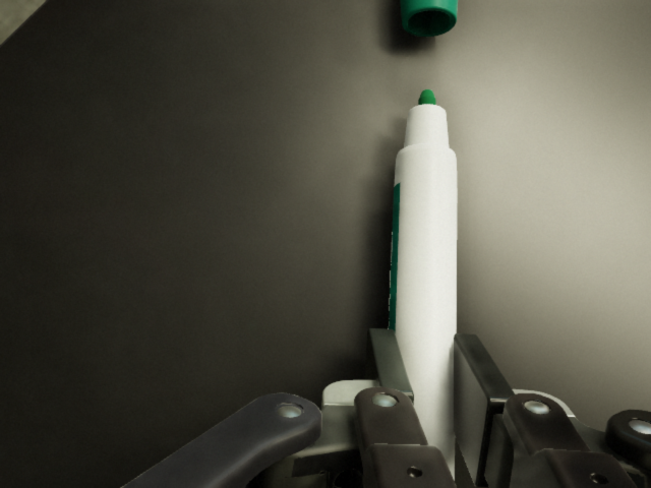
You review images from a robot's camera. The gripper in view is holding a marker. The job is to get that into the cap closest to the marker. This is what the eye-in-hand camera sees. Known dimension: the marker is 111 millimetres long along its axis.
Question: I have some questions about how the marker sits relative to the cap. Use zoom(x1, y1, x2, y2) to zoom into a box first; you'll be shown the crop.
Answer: zoom(290, 0, 560, 270)
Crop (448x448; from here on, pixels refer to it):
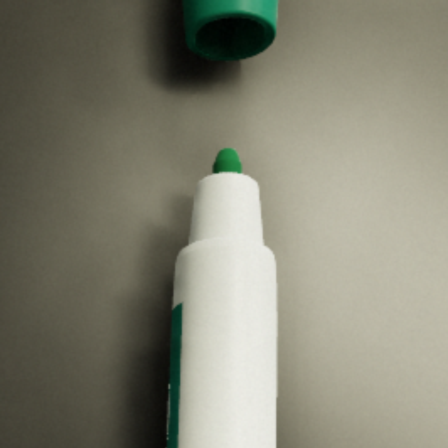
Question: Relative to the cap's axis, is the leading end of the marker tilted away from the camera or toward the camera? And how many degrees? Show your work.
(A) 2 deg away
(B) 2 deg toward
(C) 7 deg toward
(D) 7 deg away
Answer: Leading end at [227, 151]
50 mm back along its center line: [221, 418]
If it were straight, that would be at [219, 421]
The difference has a component of 2.6 px toward the camera
At about 1.37 px/mm, that's 2.6 / 1.37 = 1.9 mm
Its tail end leans asin(1.9 / 50) = 2° that way, so its leading end points away from the camera
Final answer: A
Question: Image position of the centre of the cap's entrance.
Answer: [230, 38]
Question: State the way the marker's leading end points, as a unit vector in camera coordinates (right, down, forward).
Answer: [0.06, -0.96, 0.27]
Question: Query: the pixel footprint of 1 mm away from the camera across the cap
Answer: 3.1
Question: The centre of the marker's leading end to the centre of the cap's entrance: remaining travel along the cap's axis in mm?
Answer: 23.9 mm
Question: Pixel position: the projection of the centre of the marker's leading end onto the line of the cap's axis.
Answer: [226, 155]
